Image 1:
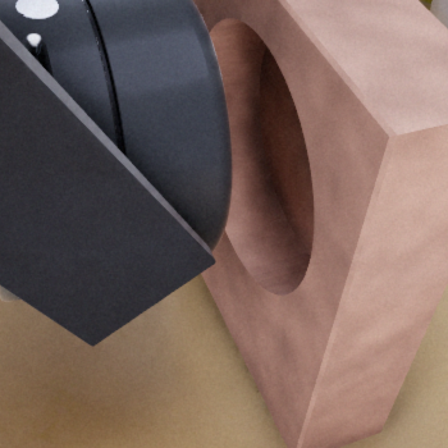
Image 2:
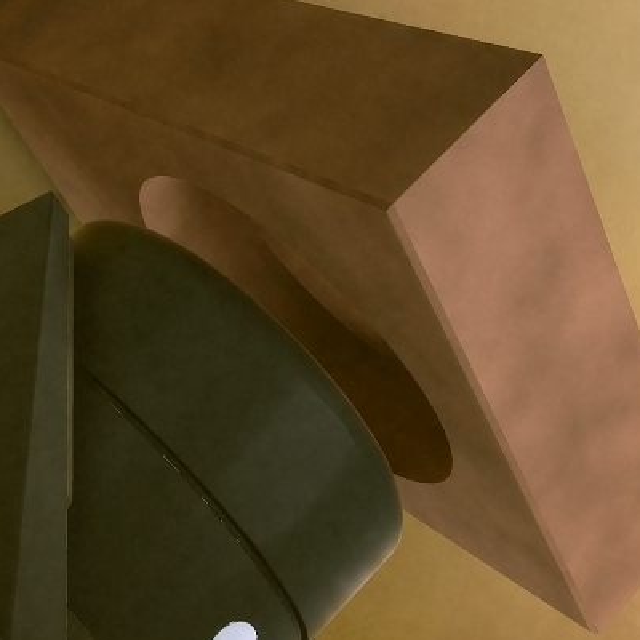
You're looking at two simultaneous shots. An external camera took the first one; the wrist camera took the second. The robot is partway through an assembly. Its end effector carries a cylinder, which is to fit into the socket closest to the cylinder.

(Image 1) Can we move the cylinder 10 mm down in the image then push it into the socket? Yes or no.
No. Tilt the cylinder's back end 3.2° down in the image, pivoting on its leading end. Then make that move, and slide it straight in.
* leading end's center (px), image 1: (187, 120)
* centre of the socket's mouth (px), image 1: (248, 160)
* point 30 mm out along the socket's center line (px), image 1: (103, 192)
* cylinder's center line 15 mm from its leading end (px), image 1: (112, 131)
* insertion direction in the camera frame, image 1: [0.92, -0.23, 0.32]
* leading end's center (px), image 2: (241, 374)
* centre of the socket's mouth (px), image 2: (285, 332)
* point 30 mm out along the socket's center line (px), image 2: (129, 489)
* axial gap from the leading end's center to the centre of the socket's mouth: 11 mm
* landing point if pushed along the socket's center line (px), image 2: (300, 316)
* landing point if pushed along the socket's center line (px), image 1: (237, 111)
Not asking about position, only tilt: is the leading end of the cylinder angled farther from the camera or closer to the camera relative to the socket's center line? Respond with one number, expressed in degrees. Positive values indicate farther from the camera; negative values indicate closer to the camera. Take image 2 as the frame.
3.2
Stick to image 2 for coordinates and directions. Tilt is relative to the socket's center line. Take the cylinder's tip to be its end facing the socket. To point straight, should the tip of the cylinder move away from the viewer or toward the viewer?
toward
